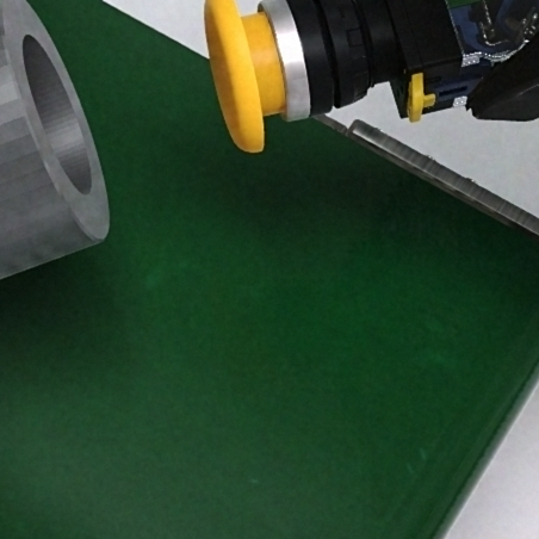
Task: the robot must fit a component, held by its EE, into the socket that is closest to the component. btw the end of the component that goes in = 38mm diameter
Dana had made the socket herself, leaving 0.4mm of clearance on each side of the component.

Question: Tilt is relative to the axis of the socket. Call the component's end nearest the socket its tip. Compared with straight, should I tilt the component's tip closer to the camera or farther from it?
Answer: Farther from the camera.

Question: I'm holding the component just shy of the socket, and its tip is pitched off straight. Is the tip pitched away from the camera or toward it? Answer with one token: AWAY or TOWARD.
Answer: TOWARD

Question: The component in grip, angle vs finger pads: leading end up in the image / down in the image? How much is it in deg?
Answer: 1° up
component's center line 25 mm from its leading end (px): (325, 49)

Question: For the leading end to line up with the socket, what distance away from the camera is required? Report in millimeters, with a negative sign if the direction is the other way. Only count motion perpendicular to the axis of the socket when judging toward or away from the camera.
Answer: -1.3

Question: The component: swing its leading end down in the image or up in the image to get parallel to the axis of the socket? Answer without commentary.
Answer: down
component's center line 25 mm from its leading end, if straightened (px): (322, 35)
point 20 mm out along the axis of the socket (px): (138, 84)
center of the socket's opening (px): (57, 115)
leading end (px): (218, 74)
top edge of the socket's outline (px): (27, 34)
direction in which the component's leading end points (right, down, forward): [-0.97, 0.24, -0.07]
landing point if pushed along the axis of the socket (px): (65, 132)
